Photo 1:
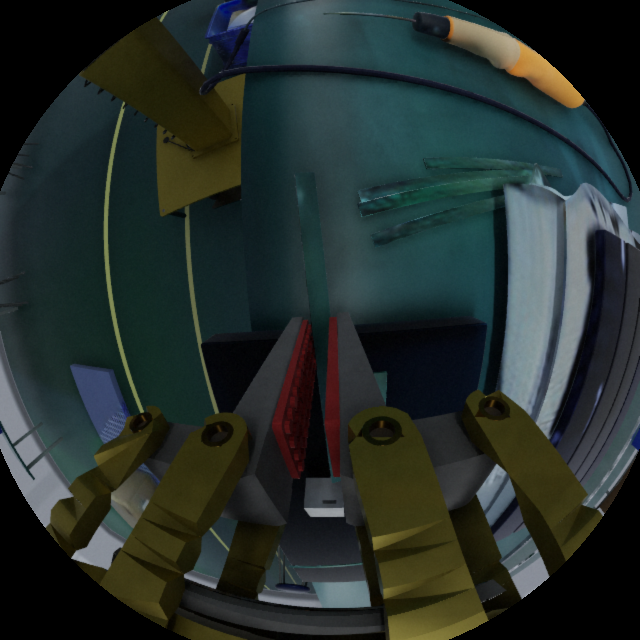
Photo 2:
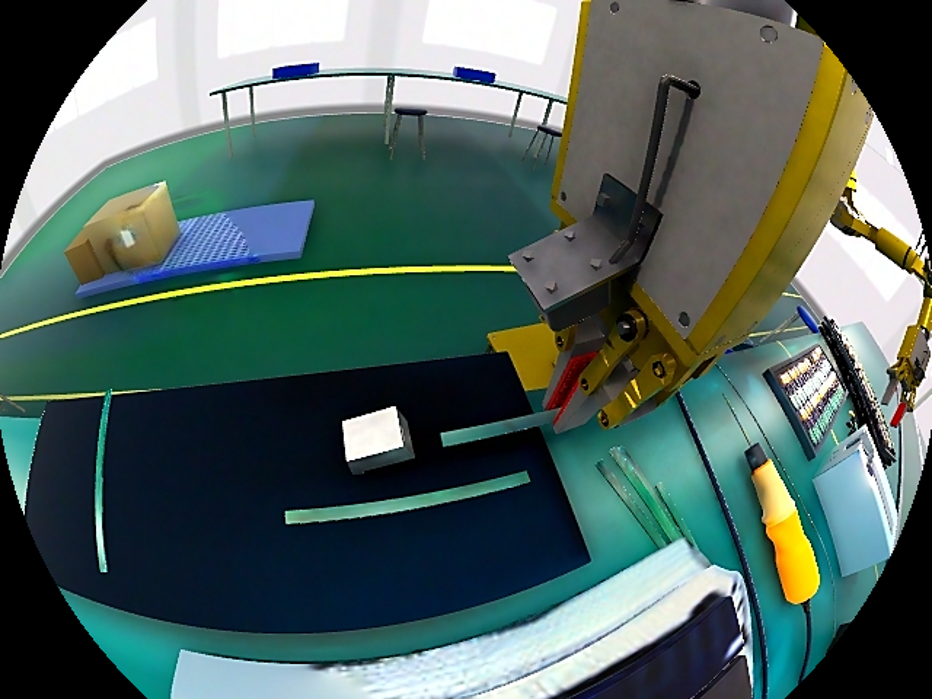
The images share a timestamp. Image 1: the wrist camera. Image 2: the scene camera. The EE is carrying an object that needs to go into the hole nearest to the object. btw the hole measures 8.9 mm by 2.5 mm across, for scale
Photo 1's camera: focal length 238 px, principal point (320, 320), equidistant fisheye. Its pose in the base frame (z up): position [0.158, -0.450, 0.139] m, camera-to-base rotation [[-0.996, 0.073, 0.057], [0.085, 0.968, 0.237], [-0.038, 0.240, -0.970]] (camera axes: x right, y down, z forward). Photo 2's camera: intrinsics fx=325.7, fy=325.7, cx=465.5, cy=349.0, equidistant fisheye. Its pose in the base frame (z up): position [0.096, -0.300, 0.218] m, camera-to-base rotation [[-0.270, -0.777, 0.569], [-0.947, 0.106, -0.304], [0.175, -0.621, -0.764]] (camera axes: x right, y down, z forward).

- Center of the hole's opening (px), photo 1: (329, 502)
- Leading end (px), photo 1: (338, 480)
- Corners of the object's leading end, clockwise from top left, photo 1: (331, 481), (344, 477), (345, 479), (332, 483)
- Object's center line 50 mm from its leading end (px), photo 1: (331, 412)
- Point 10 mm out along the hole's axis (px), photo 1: (328, 498)
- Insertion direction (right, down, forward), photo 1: [0.09, 0.84, 0.53]
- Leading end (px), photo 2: (441, 440)
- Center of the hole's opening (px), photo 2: (402, 433)
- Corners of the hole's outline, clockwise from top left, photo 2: (400, 425), (402, 427), (405, 441), (403, 440)
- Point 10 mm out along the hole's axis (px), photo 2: (420, 428)
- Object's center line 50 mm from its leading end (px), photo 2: (520, 423)
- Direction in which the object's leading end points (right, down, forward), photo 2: [-0.93, 0.10, -0.35]
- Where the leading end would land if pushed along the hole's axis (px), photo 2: (409, 449)
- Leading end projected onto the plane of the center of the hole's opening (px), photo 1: (339, 489)
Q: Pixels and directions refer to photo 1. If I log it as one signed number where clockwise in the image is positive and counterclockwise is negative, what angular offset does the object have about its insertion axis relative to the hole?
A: -17°
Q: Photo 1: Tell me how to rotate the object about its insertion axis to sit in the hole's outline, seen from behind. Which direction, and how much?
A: Clockwise, 17 degrees
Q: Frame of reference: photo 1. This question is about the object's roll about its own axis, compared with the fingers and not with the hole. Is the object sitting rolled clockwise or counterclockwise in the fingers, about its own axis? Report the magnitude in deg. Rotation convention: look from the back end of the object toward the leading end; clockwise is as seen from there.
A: Counterclockwise, 18°
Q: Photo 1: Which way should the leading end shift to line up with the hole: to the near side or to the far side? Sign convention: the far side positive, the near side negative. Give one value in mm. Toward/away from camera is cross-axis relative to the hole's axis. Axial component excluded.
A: -7.6
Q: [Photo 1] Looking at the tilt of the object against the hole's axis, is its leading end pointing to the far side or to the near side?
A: Near side
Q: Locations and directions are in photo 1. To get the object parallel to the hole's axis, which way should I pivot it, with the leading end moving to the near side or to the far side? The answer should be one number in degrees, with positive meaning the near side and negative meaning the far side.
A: -21
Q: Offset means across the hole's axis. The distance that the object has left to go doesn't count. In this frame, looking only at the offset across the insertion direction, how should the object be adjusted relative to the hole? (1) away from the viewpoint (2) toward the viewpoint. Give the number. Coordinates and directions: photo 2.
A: 2
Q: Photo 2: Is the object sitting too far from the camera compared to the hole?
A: Yes
